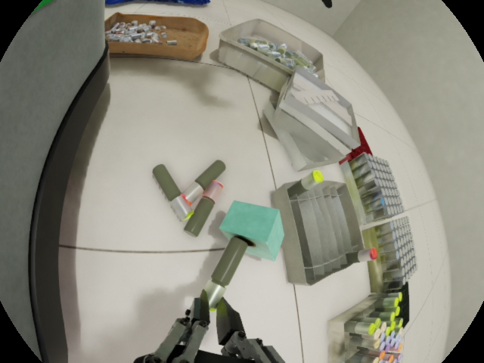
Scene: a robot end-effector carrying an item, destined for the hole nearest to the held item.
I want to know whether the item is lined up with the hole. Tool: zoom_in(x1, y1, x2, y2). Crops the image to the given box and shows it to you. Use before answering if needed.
zoom_in(180, 200, 290, 310)
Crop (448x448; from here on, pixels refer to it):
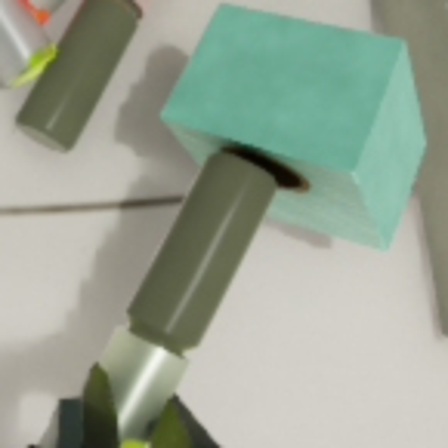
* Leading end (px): (244, 167)
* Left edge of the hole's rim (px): (228, 153)
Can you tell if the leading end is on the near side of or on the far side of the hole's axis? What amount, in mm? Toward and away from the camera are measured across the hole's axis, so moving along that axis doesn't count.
Hard to tell from this view: probably between 4.0 mm to the near side and 9.0 mm to the far side. A closer look or another angle would help.
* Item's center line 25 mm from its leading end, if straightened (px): (203, 253)
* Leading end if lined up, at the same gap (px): (261, 177)
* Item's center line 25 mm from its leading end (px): (201, 253)
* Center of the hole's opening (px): (264, 170)
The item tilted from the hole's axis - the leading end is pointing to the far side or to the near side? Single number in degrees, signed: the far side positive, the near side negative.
-3
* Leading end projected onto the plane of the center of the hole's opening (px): (248, 160)
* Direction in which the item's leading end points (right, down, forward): [0.42, -0.77, 0.48]
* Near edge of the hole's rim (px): (270, 159)
